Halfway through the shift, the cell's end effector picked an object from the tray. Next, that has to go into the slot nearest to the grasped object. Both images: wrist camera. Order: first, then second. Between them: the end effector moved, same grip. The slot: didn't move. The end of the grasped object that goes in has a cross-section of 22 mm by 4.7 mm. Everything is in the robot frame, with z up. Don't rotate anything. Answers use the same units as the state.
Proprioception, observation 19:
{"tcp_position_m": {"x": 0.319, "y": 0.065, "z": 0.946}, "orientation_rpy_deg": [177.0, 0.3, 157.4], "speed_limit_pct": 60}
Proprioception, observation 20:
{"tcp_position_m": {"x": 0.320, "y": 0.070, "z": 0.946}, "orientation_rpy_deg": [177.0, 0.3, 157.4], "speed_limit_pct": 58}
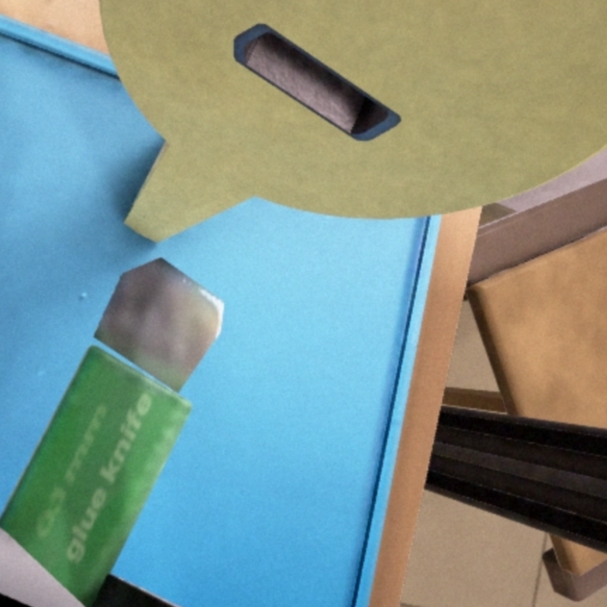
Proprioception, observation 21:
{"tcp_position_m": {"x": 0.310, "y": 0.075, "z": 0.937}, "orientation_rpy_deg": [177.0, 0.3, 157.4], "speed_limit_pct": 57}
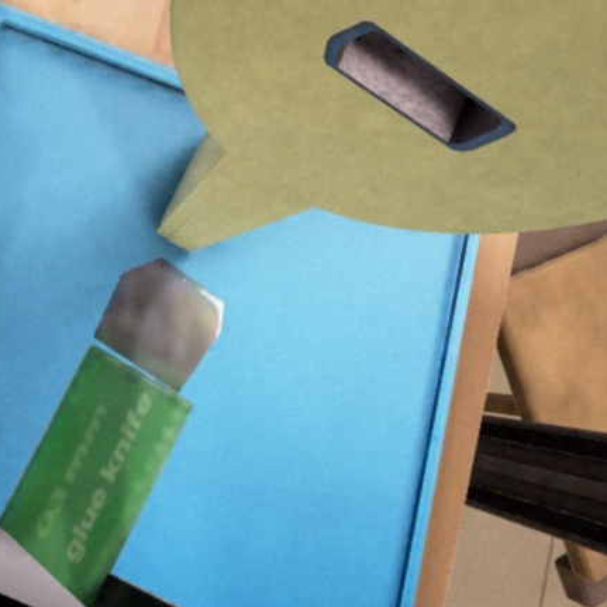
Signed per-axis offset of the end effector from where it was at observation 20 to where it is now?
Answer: {"x": -0.010, "y": 0.005, "z": -0.009}
